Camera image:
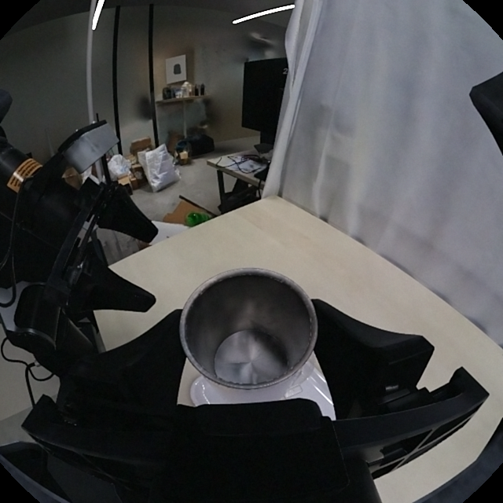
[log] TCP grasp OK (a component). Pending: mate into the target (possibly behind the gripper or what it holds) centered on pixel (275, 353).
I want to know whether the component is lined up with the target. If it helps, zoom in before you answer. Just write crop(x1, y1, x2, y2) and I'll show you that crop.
crop(120, 233, 390, 503)
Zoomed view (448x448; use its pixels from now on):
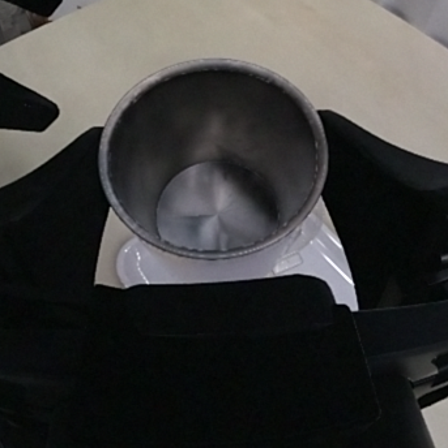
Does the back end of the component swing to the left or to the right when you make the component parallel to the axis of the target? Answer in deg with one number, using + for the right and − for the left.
2
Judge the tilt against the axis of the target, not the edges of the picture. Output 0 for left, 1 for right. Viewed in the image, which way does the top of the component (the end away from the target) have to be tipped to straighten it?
1
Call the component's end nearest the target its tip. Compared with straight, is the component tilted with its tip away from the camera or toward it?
It's tilted with its tip away from the camera.
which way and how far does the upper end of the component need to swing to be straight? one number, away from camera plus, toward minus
+3°
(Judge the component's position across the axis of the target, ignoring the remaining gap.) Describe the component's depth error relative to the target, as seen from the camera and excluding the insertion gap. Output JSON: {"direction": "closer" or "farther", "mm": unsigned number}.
{"direction": "closer", "mm": 31.8}
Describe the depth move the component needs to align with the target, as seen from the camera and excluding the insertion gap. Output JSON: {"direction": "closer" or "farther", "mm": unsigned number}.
{"direction": "farther", "mm": 31.8}
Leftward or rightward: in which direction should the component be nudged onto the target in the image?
Rightward
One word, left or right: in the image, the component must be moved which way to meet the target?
right
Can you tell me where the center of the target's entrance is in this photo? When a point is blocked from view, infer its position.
[258, 199]
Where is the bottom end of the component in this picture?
[218, 222]
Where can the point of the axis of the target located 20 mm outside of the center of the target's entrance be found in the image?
[262, 185]
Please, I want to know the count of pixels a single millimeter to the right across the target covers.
1.7
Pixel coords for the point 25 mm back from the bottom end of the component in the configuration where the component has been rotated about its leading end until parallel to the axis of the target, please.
[220, 203]
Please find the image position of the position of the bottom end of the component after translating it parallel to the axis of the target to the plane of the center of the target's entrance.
[216, 242]
